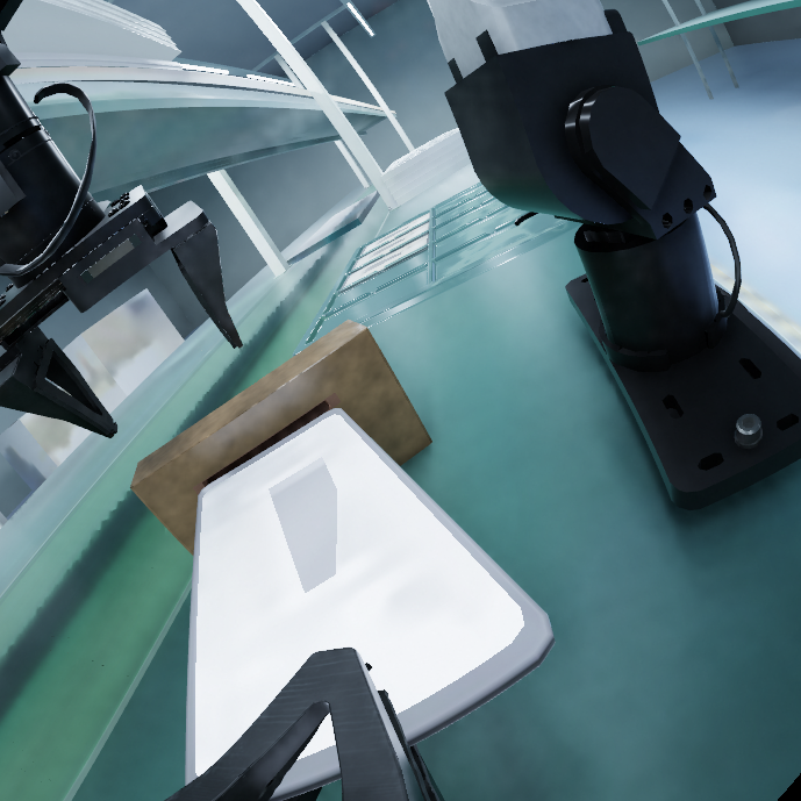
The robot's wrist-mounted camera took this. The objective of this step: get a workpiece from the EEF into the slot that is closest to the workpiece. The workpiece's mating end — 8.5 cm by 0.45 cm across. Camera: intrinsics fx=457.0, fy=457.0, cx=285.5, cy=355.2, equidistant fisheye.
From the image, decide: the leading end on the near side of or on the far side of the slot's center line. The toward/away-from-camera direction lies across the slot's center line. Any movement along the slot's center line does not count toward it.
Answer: Near side
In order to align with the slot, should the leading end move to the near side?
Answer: No
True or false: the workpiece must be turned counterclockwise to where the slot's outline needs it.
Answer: True
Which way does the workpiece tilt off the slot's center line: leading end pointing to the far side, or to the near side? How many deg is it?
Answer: 3 degrees to the far side
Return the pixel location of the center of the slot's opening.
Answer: (265, 446)
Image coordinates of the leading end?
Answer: (269, 451)
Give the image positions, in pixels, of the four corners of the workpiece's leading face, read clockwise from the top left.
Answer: (205, 485), (331, 408), (335, 415), (210, 492)
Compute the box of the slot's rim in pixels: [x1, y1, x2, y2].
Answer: [201, 399, 331, 490]
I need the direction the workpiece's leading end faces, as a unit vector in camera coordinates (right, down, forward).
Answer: [-0.14, -0.15, 0.98]
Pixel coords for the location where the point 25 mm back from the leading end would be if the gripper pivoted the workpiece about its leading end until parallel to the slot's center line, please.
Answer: (277, 473)
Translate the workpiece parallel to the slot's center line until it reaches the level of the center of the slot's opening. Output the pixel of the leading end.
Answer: (263, 433)
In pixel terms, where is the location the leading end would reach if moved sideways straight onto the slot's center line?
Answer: (272, 466)
